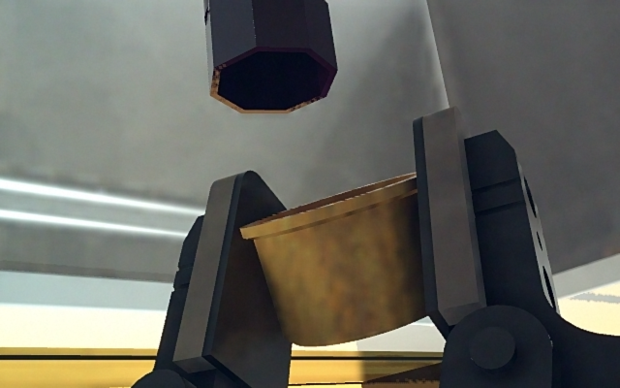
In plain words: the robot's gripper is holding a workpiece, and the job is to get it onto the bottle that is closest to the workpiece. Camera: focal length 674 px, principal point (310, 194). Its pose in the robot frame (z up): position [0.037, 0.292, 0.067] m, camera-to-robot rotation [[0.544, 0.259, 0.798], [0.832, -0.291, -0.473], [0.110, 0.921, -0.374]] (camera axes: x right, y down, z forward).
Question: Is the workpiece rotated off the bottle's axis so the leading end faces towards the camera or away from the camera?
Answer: towards

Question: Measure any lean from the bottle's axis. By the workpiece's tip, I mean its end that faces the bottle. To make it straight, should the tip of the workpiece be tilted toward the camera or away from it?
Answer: The tip should be tilted 23° away from the camera.

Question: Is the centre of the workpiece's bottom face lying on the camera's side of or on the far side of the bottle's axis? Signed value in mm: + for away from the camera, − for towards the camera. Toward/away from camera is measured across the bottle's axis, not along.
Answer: -13.5

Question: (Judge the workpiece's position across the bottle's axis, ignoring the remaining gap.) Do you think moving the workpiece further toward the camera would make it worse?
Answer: Yes

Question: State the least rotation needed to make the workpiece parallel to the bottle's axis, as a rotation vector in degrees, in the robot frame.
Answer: [-3, -25, 0]

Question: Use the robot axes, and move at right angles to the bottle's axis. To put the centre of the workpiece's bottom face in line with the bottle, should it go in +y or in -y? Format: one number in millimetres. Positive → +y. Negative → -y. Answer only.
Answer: -14.6

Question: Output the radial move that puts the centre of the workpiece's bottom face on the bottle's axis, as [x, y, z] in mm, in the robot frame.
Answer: [7.0, -14.6, 0.0]

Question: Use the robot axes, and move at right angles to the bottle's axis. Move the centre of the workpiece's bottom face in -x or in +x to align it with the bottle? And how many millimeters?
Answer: 7.0 mm +x

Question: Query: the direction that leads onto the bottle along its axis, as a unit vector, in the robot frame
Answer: [0.00, 0.00, -1.00]

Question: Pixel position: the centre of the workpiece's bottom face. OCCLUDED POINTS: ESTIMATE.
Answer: (336, 197)

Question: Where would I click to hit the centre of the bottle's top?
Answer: (273, 83)

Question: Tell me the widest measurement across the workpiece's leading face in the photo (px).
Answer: 204

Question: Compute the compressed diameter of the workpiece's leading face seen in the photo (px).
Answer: 9

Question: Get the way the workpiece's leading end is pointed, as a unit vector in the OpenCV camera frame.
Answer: [-0.29, -0.96, -0.02]

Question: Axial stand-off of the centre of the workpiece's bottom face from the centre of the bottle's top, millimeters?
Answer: 31.3 mm

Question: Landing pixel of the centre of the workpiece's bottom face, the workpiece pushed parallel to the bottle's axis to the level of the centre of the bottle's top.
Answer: (315, 38)
